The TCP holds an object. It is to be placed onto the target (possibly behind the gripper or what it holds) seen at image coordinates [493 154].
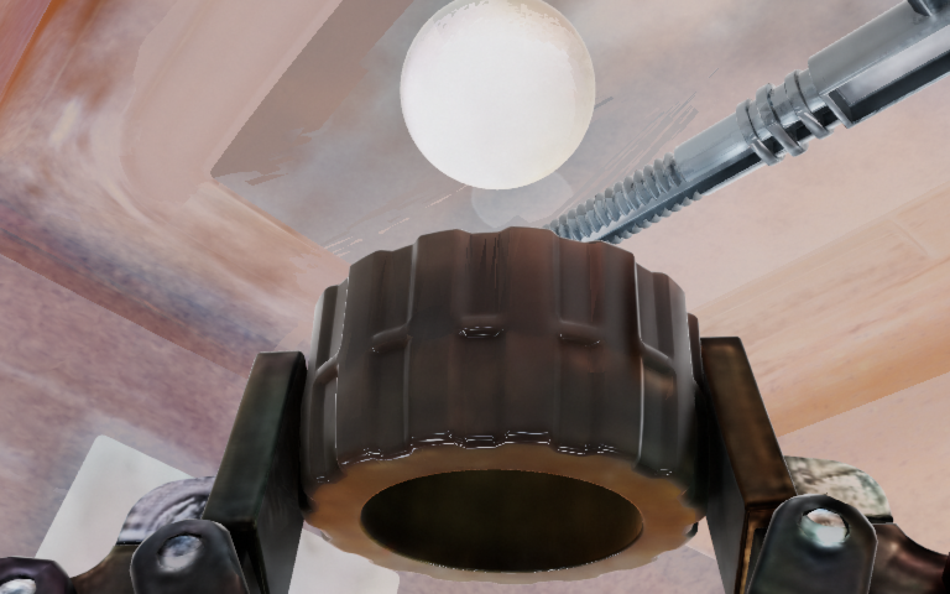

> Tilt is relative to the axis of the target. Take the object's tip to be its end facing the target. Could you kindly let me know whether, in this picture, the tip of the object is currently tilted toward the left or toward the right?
The tip is tilted toward the left.
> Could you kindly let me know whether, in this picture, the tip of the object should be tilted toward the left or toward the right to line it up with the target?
The tip should be tilted toward the right.
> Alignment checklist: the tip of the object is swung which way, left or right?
left
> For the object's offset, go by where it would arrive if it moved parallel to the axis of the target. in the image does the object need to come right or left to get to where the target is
left
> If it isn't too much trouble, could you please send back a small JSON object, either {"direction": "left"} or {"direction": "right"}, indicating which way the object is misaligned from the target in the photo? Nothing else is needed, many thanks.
{"direction": "right"}
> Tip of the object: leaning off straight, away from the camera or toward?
Toward
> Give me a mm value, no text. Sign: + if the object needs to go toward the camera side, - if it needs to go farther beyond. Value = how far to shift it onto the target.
9
